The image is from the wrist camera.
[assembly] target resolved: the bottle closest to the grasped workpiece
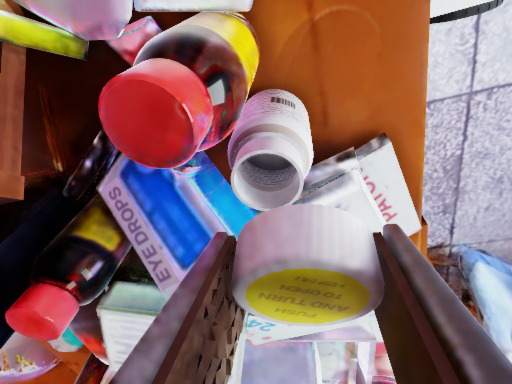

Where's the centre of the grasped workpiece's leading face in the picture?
x=303, y=248
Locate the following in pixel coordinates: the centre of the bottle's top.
x=266, y=182
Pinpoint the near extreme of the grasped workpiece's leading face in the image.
x=309, y=203
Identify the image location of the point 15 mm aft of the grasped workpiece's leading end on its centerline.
x=305, y=299
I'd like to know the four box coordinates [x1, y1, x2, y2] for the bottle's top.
[230, 150, 303, 211]
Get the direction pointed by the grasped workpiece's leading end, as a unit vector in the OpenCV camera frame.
[0.07, -0.71, 0.70]
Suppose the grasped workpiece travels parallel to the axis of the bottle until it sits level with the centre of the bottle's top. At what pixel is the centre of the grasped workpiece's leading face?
x=299, y=168
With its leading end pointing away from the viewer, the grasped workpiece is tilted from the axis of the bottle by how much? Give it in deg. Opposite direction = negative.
-11
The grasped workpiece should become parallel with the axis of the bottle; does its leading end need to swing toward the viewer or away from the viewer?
away
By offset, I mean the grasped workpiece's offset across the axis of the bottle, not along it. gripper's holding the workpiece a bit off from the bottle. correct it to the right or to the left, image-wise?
to the left
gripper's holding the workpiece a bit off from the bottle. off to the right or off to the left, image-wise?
to the right
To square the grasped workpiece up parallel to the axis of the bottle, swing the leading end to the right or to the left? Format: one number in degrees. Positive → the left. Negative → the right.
-1
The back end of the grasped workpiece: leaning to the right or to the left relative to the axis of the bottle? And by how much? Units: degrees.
right, 1°
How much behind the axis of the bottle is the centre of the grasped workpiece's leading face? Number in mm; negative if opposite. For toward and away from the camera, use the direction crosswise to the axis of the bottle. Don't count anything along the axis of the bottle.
-7.6
